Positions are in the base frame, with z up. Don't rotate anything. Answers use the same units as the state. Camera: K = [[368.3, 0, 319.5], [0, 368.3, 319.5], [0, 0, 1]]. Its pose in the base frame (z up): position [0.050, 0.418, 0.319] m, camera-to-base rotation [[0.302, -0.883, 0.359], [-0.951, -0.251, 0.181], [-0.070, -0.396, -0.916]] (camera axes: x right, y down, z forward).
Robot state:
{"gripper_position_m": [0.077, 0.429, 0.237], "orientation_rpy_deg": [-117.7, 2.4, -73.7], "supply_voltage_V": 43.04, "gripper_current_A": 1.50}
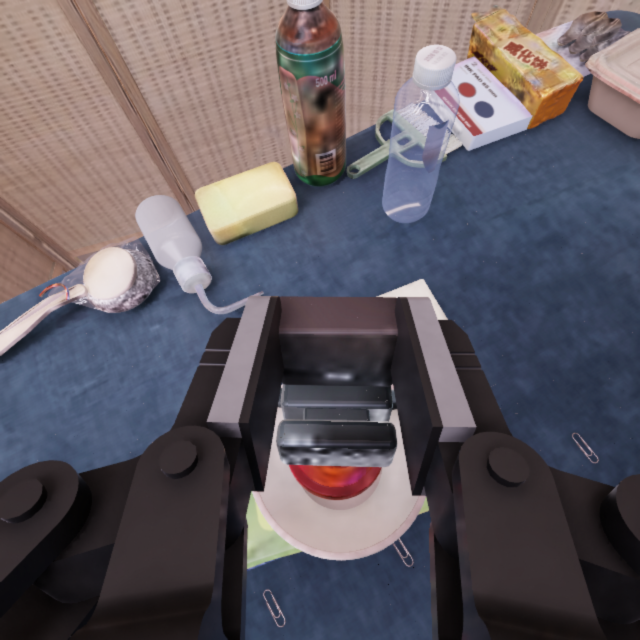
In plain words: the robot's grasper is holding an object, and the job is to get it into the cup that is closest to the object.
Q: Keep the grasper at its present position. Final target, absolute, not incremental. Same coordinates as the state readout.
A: [0.077, 0.429, 0.237]

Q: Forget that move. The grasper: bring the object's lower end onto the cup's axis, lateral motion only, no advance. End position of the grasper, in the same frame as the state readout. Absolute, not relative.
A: [0.077, 0.428, 0.237]
